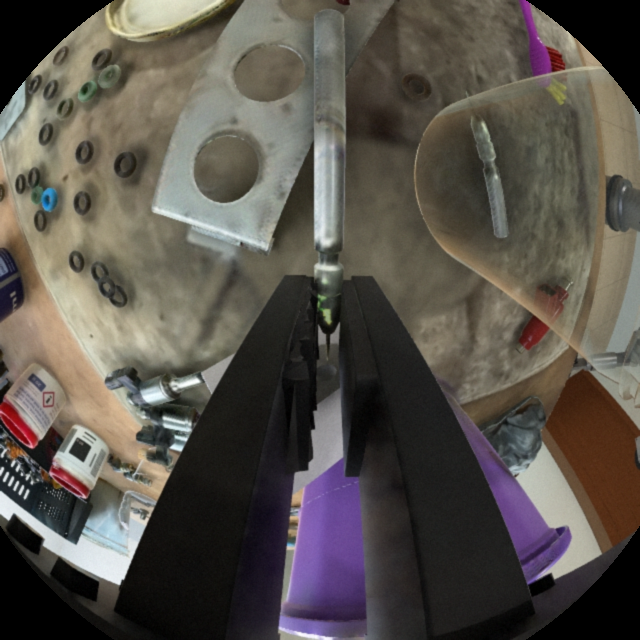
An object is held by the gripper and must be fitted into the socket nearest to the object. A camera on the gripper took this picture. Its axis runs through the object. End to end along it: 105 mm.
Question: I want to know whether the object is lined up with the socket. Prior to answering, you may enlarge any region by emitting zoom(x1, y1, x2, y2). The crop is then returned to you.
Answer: zoom(280, 290, 400, 410)
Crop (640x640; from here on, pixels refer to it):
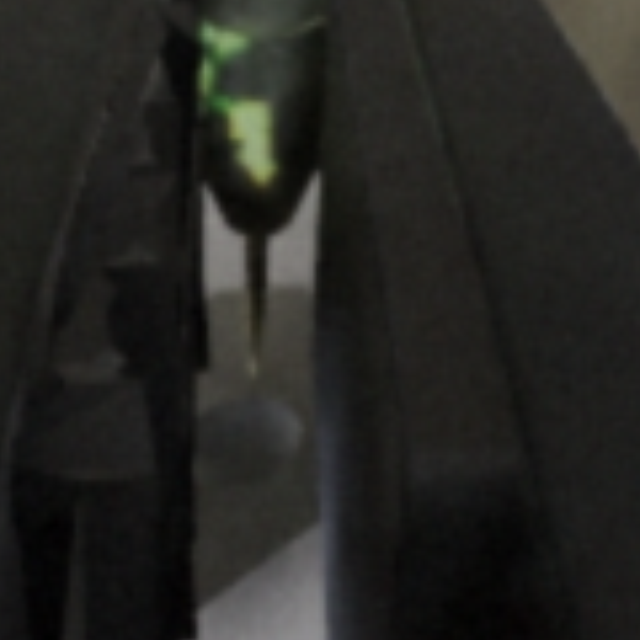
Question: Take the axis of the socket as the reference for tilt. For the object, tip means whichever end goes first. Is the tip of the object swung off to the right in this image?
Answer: No.
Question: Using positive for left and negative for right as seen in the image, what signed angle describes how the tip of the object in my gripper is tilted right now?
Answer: 12°
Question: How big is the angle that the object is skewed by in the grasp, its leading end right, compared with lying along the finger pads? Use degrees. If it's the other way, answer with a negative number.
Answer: 0
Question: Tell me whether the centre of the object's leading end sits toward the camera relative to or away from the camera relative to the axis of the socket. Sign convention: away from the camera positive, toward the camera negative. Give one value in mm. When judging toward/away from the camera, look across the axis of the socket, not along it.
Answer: +1.8
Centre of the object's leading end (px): [254, 380]
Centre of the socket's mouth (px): [237, 441]
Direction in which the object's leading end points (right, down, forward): [0.00, 0.86, 0.50]
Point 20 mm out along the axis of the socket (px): [161, 174]
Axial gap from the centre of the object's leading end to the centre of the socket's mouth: 3.0 mm
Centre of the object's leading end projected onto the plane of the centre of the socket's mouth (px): [264, 415]
